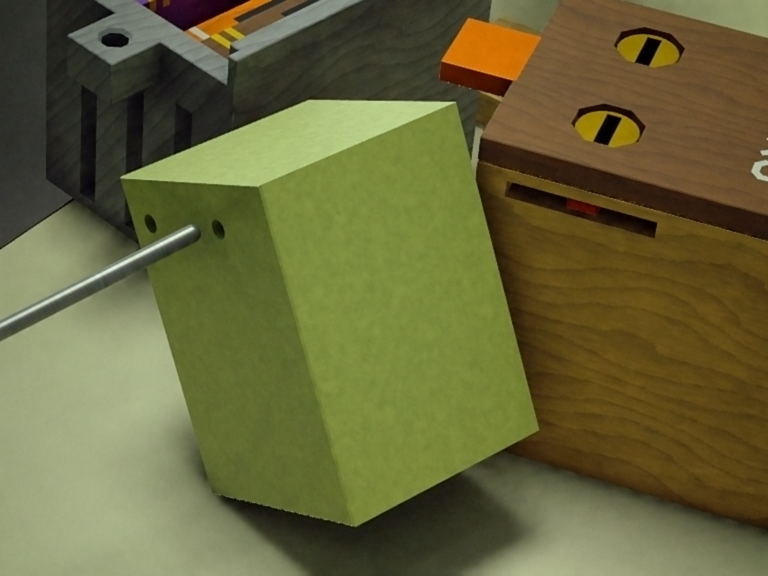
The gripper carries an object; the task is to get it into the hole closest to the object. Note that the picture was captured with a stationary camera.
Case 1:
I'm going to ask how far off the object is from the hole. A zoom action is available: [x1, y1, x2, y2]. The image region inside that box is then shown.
[80, 190, 260, 370]
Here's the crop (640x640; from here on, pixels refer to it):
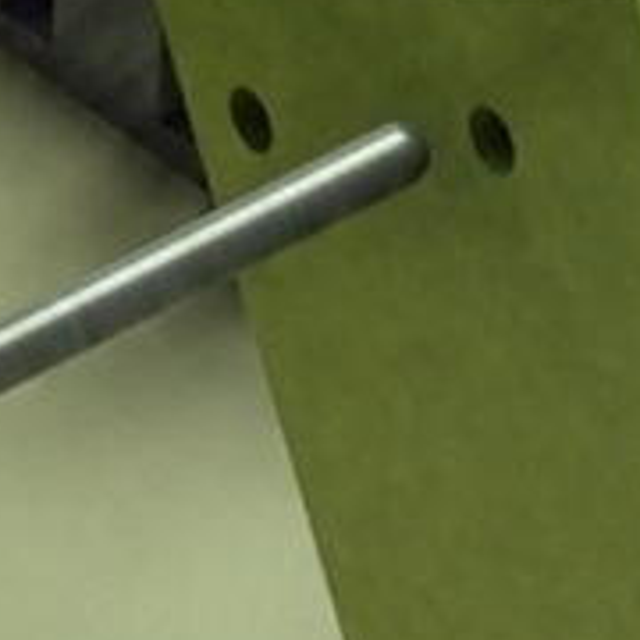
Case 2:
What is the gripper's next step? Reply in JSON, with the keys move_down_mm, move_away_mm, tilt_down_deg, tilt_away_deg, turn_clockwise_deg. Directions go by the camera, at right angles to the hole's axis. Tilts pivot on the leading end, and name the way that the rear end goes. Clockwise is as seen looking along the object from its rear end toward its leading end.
{"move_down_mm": 1.6, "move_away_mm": -3.4, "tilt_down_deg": -3, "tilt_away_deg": -9, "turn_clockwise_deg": 0}
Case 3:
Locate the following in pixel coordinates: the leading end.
(425, 142)
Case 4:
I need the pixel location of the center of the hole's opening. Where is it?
(491, 140)
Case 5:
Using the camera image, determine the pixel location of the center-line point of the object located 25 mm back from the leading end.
(103, 305)
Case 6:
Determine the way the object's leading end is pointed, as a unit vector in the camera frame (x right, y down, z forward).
[0.81, -0.43, 0.40]
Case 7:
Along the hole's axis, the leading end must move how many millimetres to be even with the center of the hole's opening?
2.7 mm
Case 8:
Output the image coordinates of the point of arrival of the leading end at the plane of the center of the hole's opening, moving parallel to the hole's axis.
(458, 128)
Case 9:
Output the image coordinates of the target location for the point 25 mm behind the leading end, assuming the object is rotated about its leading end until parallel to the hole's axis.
(116, 275)
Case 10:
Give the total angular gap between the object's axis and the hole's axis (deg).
9.8°
